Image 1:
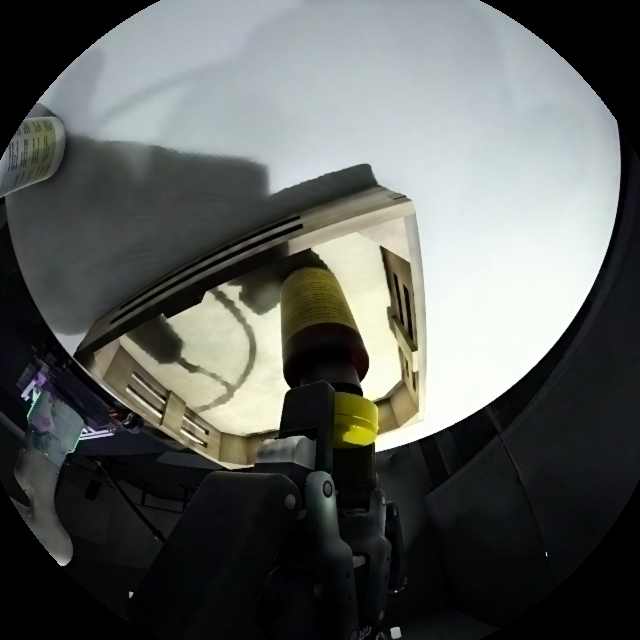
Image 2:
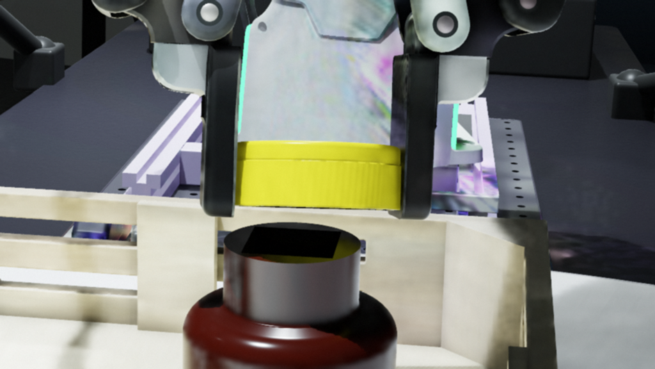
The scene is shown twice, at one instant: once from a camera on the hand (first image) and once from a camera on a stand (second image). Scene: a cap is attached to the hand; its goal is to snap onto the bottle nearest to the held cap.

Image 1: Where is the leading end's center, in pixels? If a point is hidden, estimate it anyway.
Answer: x=336, y=410
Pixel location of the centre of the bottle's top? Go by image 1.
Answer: x=333, y=400
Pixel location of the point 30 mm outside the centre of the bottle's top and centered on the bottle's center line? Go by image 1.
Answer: x=345, y=453
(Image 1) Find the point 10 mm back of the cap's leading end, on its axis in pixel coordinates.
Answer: x=334, y=429
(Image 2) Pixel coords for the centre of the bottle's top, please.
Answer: x=292, y=241
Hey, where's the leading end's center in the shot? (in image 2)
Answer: x=314, y=207
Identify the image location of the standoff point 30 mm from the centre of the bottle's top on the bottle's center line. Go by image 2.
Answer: x=295, y=116
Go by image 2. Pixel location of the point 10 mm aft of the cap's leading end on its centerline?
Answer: x=315, y=164
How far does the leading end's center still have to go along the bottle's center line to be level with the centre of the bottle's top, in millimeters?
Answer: 9.0 mm
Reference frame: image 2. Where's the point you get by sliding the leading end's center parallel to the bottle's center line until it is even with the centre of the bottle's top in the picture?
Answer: x=313, y=245
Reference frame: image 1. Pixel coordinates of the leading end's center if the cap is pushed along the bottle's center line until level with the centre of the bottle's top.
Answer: x=333, y=395
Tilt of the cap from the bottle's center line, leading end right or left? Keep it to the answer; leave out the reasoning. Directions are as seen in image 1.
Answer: right
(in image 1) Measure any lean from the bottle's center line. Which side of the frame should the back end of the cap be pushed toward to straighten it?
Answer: Right
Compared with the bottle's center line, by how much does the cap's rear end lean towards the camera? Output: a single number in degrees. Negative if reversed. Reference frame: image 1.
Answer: -5
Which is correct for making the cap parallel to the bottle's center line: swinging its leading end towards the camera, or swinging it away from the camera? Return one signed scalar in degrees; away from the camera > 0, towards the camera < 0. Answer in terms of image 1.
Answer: 5
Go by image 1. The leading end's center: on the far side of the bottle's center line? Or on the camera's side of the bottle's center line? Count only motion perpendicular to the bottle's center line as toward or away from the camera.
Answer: camera's side
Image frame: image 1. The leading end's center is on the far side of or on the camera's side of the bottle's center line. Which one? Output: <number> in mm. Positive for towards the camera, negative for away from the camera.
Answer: 5.3
